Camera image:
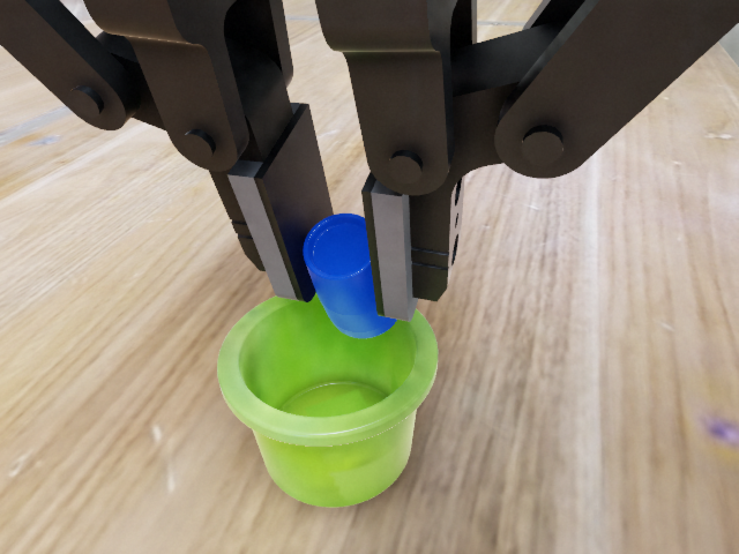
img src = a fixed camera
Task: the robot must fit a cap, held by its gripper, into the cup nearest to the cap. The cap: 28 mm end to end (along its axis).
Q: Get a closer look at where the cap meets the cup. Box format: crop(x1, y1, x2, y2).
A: crop(140, 180, 510, 550)
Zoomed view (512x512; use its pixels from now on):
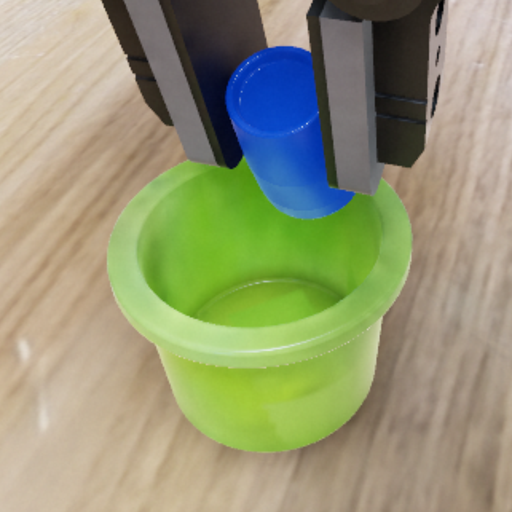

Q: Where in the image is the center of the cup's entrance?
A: (260, 229)

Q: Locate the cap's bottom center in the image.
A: (312, 171)

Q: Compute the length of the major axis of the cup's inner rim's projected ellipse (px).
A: 247

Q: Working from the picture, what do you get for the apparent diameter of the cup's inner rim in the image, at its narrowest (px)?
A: 167

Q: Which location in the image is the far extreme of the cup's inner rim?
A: (258, 156)

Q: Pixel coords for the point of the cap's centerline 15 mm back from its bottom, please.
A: (295, 131)

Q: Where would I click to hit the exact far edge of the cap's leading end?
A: (303, 126)

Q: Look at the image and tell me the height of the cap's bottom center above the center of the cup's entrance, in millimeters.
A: 5.1

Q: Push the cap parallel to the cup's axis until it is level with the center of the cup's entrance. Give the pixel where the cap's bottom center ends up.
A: (313, 193)

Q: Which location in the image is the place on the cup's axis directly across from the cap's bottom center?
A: (257, 206)

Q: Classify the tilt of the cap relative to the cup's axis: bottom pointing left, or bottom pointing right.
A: right

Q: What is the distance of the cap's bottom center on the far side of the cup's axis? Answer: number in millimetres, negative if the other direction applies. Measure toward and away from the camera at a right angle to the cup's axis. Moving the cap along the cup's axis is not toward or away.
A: +8.5

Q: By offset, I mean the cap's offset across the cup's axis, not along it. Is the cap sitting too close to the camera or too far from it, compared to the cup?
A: Too far

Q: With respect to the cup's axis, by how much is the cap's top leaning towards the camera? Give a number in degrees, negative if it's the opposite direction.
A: +25

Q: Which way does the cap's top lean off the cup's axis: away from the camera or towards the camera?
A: towards

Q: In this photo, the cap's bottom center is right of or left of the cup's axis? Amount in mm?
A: 9.7 mm right

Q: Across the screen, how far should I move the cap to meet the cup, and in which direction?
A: 9.7 mm to the left
